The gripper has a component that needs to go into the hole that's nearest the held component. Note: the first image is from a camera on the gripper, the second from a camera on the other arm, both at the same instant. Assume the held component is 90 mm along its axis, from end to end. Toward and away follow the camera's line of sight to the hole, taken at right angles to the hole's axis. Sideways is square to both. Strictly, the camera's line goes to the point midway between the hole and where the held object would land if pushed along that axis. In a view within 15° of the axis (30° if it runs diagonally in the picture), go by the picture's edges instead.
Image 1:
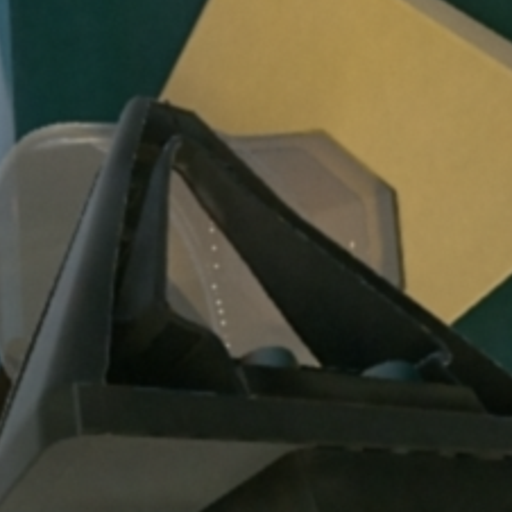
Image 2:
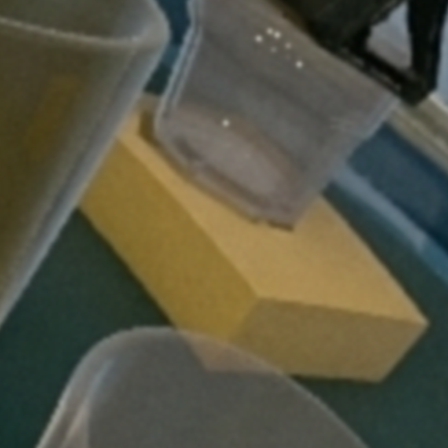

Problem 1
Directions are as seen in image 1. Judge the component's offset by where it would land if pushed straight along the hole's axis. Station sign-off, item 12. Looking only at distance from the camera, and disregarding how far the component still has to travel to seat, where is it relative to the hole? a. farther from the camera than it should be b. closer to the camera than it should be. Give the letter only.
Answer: b
